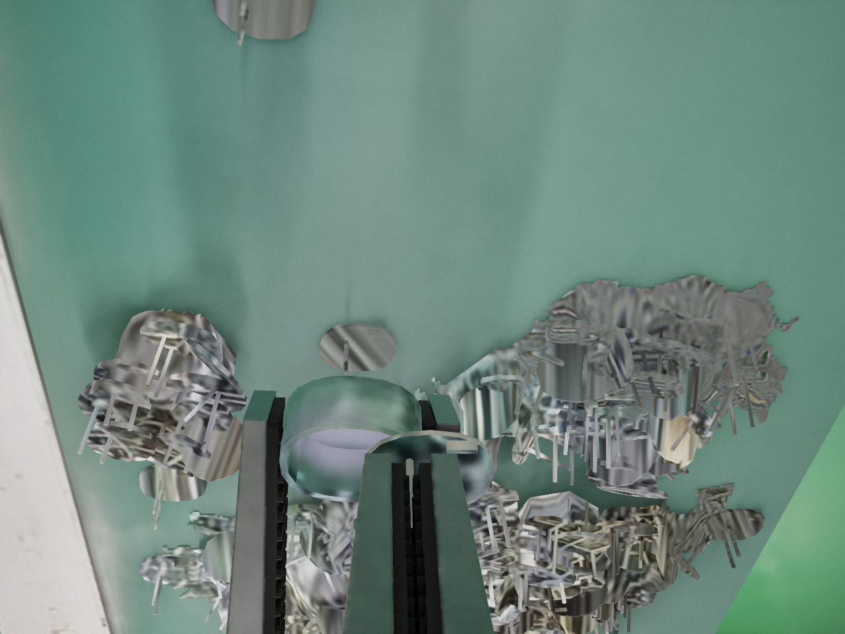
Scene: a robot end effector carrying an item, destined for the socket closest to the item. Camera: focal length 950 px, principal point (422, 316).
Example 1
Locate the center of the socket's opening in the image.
(351, 464)

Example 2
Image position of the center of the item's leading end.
(428, 469)

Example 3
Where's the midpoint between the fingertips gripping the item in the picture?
(409, 513)

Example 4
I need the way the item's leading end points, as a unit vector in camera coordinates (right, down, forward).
[-0.03, -0.61, 0.79]

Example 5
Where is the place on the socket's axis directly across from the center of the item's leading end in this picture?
(351, 480)

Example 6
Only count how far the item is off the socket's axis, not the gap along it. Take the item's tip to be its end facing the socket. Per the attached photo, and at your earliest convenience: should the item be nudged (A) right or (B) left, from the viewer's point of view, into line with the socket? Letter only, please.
B

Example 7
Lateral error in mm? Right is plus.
14 mm

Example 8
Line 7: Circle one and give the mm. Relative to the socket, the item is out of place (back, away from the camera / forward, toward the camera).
Forward, toward the camera, 2 mm

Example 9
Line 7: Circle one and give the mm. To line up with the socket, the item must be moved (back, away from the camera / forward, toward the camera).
Back, away from the camera, 2 mm

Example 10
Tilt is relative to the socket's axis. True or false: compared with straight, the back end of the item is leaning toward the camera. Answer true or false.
true

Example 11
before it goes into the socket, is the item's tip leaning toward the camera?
no
